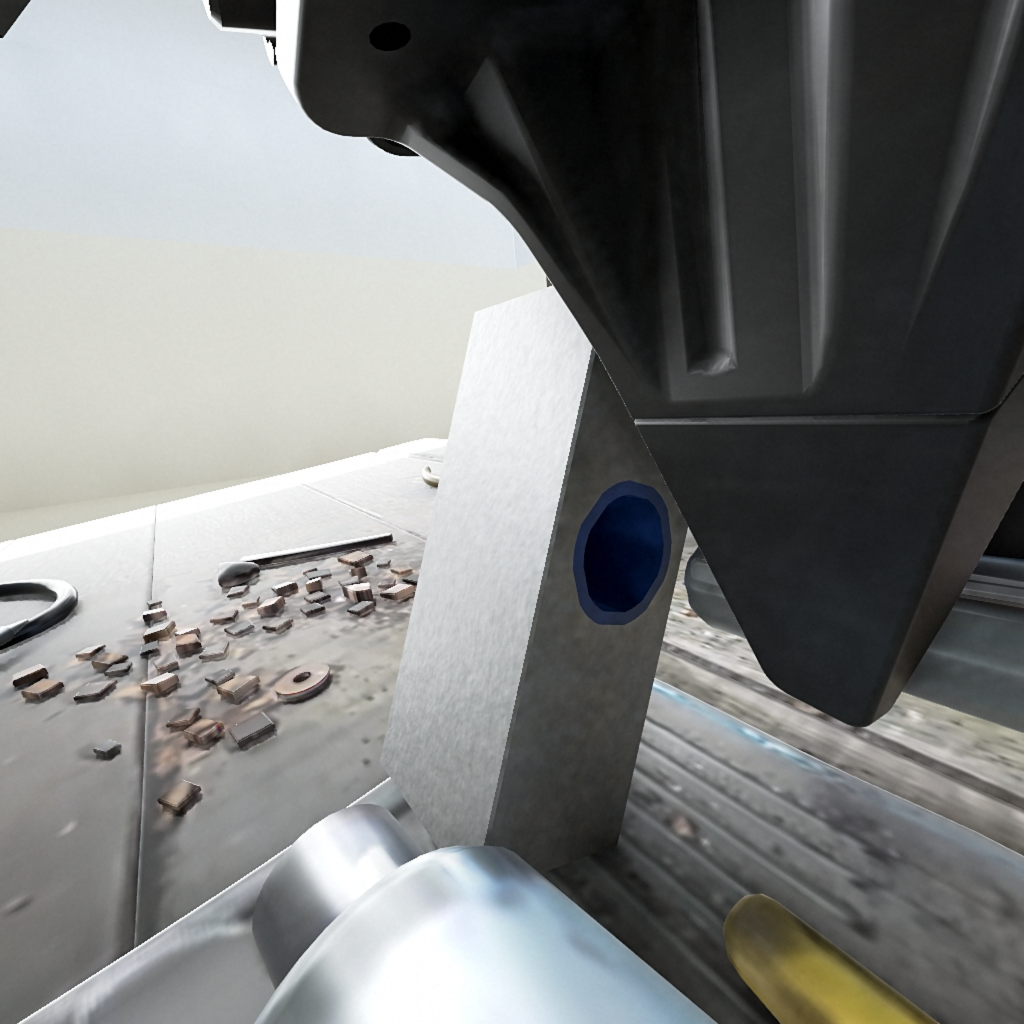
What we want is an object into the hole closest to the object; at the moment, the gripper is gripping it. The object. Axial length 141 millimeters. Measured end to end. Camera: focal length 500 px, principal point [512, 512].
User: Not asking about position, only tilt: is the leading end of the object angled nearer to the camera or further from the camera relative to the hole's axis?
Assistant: Further
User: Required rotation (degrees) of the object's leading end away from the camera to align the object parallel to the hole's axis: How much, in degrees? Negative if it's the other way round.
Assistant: -12
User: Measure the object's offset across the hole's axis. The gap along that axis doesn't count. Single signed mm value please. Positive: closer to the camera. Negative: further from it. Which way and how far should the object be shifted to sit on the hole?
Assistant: 4.5
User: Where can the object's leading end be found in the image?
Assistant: [708, 573]
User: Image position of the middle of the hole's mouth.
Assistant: [626, 554]
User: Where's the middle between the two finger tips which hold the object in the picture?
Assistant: [878, 675]
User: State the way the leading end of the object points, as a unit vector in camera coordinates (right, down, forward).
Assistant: [-0.41, -0.08, 0.91]
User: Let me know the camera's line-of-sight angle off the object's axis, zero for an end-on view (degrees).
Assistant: 47
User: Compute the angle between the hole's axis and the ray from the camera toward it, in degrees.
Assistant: 50
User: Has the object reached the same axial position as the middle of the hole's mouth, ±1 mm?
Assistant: No
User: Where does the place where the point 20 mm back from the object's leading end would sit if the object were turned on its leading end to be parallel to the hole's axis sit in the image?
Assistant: [858, 613]
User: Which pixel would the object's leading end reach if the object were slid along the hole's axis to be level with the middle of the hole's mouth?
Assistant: [643, 555]
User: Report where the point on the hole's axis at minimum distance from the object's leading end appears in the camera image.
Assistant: [691, 572]
